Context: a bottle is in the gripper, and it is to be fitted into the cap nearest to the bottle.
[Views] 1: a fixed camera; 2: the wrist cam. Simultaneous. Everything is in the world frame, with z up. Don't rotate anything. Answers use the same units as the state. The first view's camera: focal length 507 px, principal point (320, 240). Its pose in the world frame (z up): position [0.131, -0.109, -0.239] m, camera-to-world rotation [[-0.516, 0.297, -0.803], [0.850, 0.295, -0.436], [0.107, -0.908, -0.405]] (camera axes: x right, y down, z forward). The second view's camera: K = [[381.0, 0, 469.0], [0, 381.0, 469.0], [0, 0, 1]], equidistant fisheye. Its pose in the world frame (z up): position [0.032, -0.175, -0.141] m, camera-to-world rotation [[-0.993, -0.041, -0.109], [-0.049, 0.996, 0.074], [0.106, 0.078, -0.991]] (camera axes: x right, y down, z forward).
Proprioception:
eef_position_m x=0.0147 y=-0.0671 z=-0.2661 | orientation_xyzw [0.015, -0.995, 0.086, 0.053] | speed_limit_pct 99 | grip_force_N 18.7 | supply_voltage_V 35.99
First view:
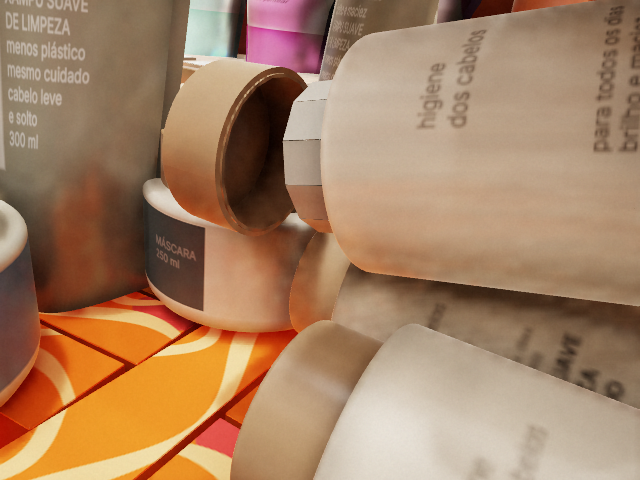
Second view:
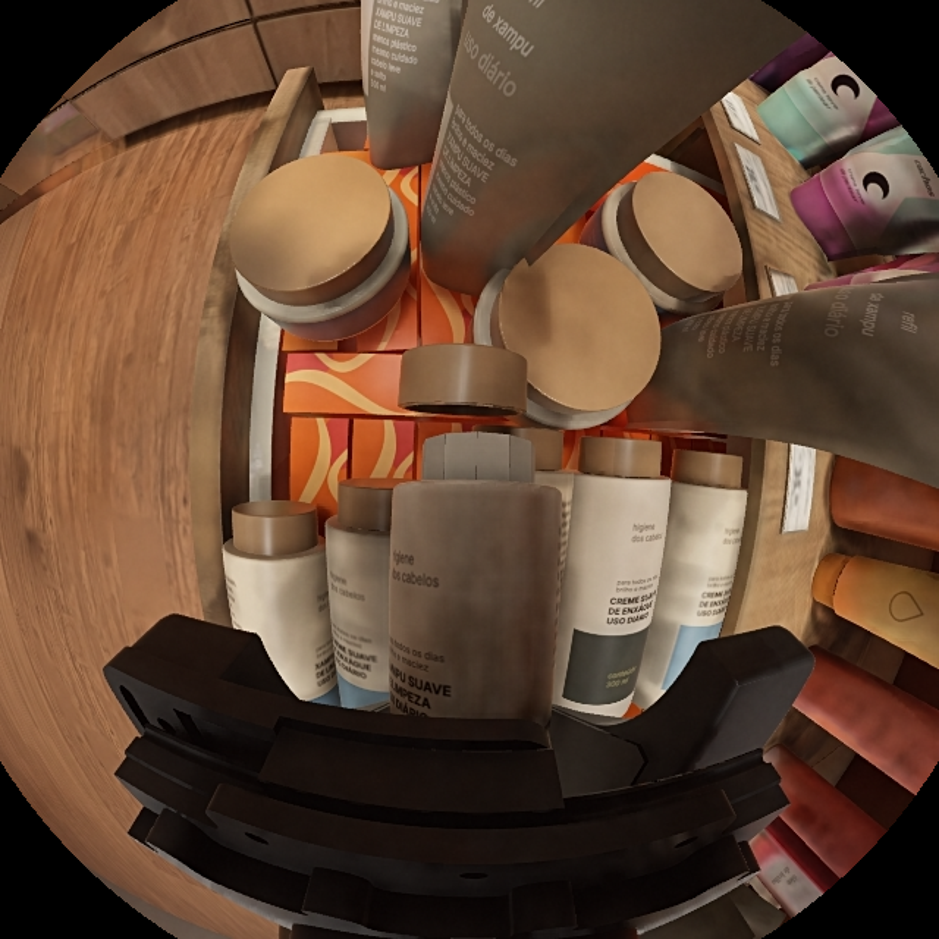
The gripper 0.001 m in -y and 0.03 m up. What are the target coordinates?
x=0.0147 y=-0.0681 z=-0.2361
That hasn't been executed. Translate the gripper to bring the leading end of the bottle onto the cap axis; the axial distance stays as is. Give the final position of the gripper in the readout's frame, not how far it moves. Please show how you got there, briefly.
Now at x=0.0147 y=-0.0671 z=-0.2661
Move by x=0.0063 y=0.0000 z=-0.0010
x: 0.0147 + 0.0063 = 0.0210
y: -0.0671 + 0.0000 = -0.0671
z: -0.2661 - 0.0010 = -0.2671
=> x=0.0210 y=-0.0671 z=-0.2671
